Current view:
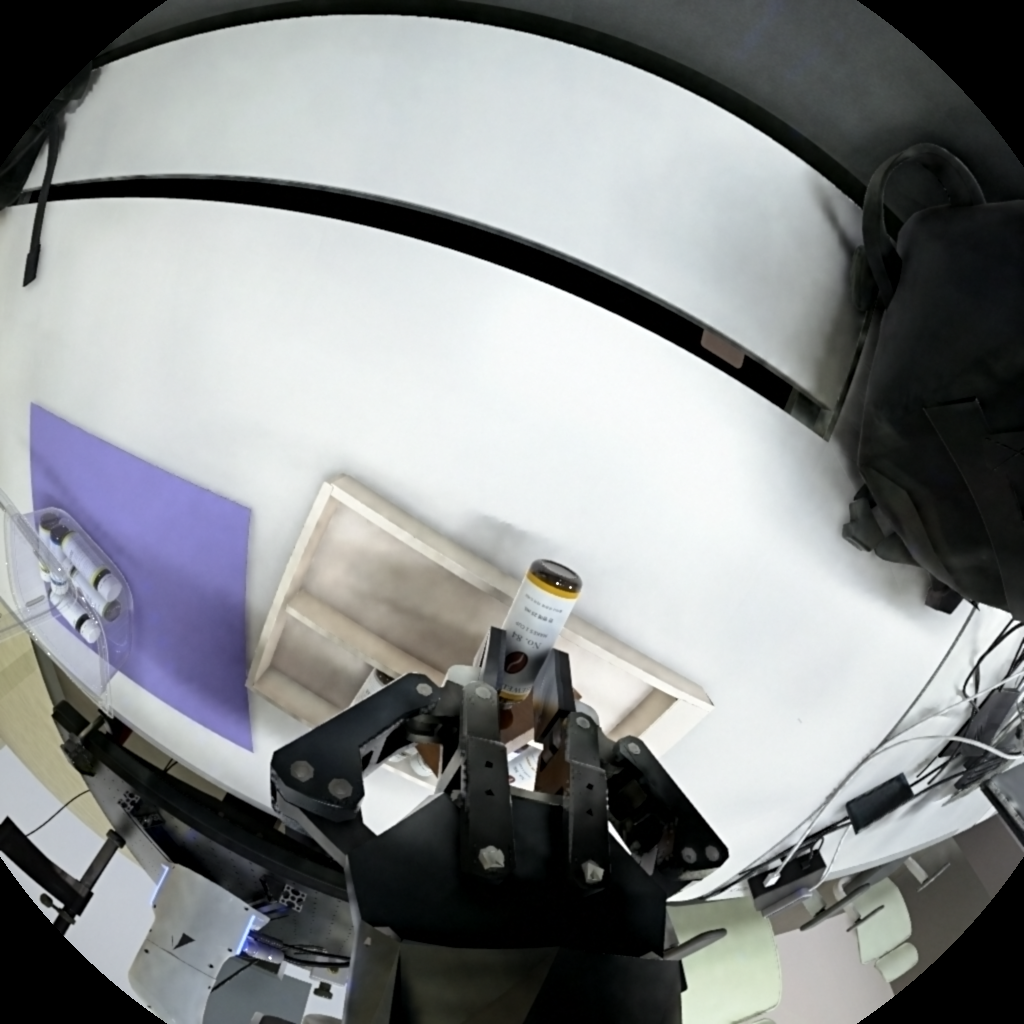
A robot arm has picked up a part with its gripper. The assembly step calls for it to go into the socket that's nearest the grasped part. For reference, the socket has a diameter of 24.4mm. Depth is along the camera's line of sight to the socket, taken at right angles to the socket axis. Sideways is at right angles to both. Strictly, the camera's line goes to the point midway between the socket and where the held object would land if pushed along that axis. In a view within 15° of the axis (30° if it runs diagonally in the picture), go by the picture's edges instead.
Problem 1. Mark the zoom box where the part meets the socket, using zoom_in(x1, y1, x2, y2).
zoom_in(400, 490, 660, 750)
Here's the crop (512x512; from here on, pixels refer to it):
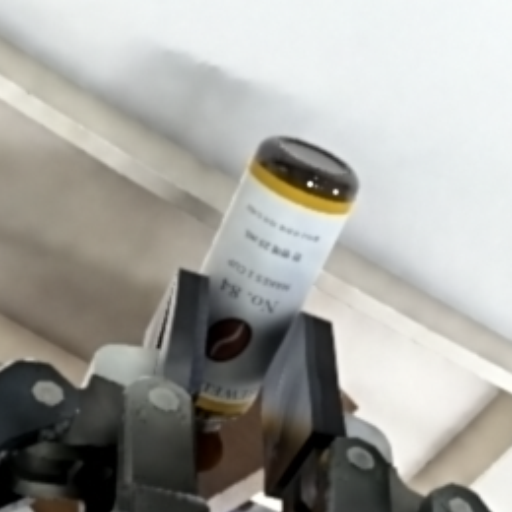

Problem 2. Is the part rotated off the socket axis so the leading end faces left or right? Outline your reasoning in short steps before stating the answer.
Leading end at (191, 409)
50 mm back along its center line: (277, 233)
If it were straight, that would be at (321, 266)
The difference has a component of 54.7 px left
At about 4.68 px/mm, that's 54.7 / 4.68 = 11.7 mm
Its back end leans asin(11.7 / 50) = 14° that way, so its leading end points right
Answer: Right

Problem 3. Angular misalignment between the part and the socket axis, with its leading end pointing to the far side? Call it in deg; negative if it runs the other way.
-1

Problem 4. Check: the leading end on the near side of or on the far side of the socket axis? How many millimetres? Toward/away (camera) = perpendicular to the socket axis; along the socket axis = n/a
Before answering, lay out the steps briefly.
Leading end at (191, 409), socket at (181, 431)
Gap along the axis ≈ 8.4 mm
Pushed straight in, it lands at (172, 429)
Its miss has a component of 5.2 px to the near side
Scale that way ≈ 2.48 px/mm
Offset = 5.2 / 2.48 = 2.1 mm
Answer: 2.1 mm to the near side

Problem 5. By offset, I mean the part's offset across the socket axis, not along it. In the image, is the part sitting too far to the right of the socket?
No

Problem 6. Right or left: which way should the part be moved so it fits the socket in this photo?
right
